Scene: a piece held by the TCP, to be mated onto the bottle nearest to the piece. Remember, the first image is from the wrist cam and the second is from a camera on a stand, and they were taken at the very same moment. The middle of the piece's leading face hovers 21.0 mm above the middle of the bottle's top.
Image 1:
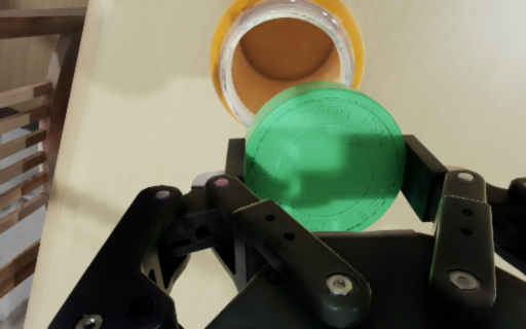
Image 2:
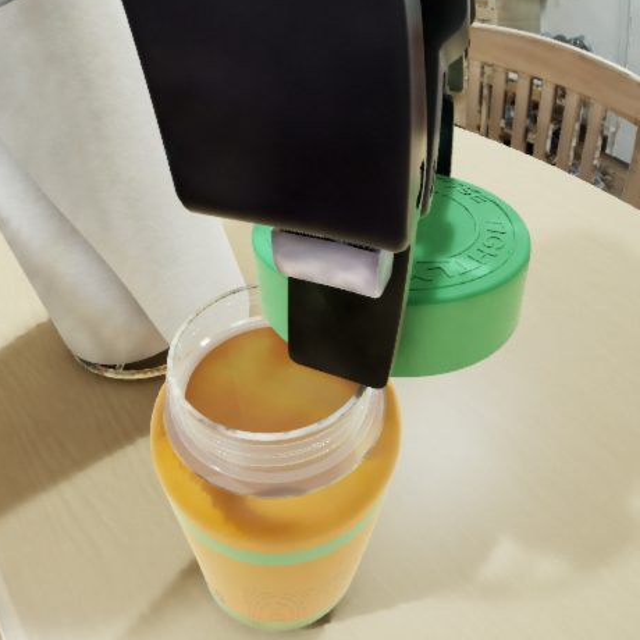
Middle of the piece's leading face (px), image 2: (391, 283)
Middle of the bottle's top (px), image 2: (270, 348)
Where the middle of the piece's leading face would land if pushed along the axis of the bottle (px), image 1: (313, 140)
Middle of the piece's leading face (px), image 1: (316, 157)
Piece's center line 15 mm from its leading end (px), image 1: (323, 169)
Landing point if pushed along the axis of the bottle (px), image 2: (384, 340)
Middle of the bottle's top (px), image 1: (284, 81)
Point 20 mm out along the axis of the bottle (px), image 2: (264, 296)
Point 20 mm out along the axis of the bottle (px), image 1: (284, 93)

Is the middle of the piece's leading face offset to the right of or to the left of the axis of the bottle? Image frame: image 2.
Right

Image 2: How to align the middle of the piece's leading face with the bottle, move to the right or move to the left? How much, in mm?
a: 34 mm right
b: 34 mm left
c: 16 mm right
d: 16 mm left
b

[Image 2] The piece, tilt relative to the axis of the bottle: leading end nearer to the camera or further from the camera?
Nearer

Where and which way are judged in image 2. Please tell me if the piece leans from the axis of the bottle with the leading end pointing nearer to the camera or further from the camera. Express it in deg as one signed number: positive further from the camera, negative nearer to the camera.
-8
